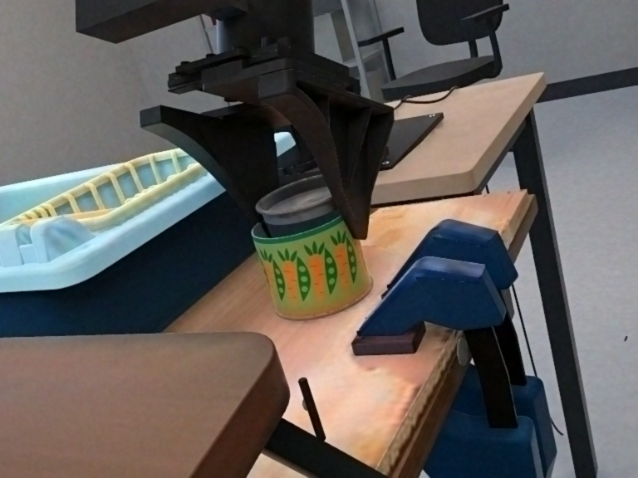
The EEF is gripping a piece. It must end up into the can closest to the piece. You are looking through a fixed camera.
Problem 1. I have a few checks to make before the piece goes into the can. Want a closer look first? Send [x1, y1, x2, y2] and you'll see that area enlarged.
[190, 110, 370, 290]
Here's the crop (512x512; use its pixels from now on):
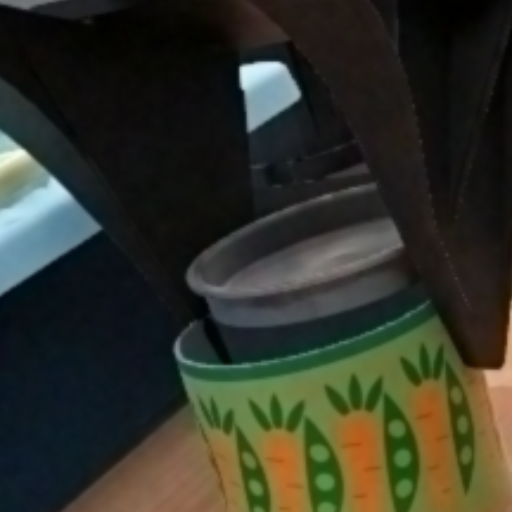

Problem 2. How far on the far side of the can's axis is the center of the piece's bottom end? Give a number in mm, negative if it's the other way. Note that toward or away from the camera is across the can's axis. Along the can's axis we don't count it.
9.0

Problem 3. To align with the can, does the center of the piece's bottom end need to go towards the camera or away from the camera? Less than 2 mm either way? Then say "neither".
Towards

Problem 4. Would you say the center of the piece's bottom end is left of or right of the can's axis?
Right

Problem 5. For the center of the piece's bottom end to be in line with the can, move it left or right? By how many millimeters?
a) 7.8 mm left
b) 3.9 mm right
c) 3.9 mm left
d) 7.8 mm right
a
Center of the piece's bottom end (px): (340, 272)
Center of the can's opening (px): (313, 306)
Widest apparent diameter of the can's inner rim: 282 px
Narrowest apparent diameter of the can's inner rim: 79 px
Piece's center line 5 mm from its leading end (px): (334, 251)
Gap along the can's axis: 3.2 mm
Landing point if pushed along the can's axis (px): (344, 285)
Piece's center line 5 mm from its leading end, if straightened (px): (334, 251)
